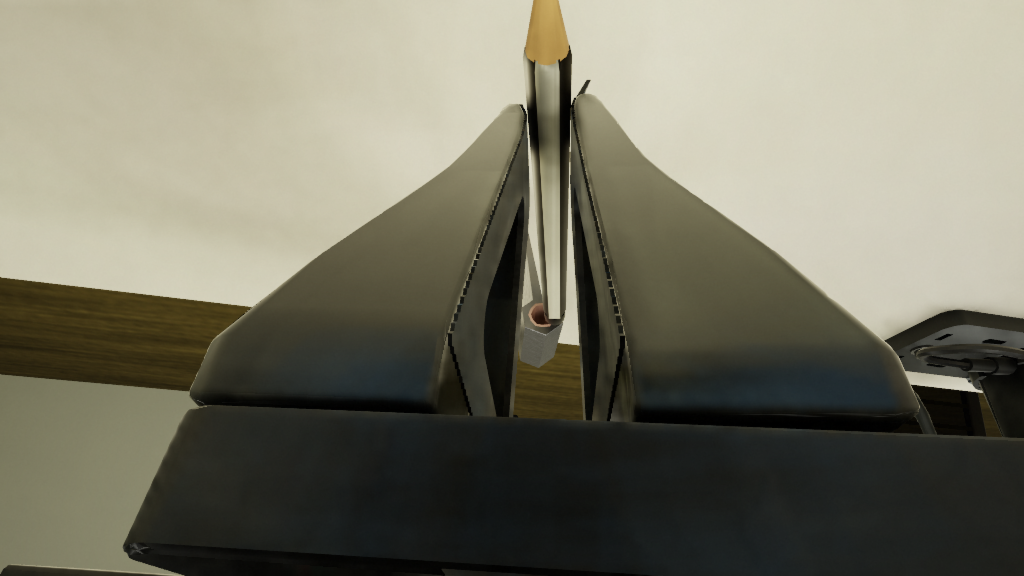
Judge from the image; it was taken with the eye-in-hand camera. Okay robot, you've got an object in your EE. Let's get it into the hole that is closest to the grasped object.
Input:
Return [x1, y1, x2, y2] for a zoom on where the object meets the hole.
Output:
[510, 260, 610, 360]
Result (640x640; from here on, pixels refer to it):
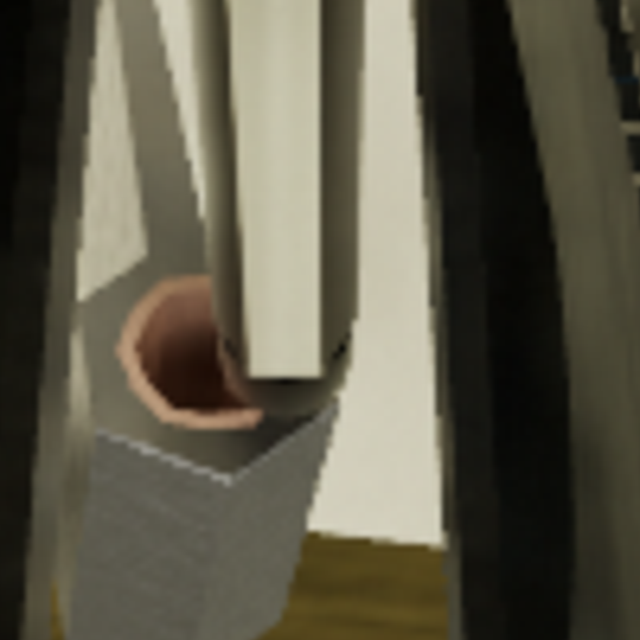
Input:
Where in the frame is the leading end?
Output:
(286, 362)
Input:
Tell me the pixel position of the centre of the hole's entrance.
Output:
(207, 351)
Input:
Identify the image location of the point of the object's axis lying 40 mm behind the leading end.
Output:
(277, 58)
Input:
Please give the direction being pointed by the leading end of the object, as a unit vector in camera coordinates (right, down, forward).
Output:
[0.08, 0.40, 0.91]
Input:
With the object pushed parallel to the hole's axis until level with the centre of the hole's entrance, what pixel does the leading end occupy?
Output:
(282, 379)
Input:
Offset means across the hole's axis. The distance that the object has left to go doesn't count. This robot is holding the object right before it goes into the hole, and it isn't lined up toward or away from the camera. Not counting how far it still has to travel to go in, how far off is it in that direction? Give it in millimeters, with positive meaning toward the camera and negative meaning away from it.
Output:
+0.7 mm
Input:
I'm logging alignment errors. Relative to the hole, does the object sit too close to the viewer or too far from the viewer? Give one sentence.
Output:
It sits too close to the viewer.
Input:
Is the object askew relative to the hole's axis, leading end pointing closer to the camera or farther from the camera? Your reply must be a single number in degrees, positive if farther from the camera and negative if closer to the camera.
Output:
7
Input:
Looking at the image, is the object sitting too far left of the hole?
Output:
No
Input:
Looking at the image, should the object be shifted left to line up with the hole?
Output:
Yes
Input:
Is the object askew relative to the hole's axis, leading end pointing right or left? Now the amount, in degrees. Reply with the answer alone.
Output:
right, 6°
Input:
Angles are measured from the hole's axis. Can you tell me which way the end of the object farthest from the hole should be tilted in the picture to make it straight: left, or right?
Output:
Right
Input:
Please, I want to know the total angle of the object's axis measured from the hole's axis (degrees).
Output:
9°
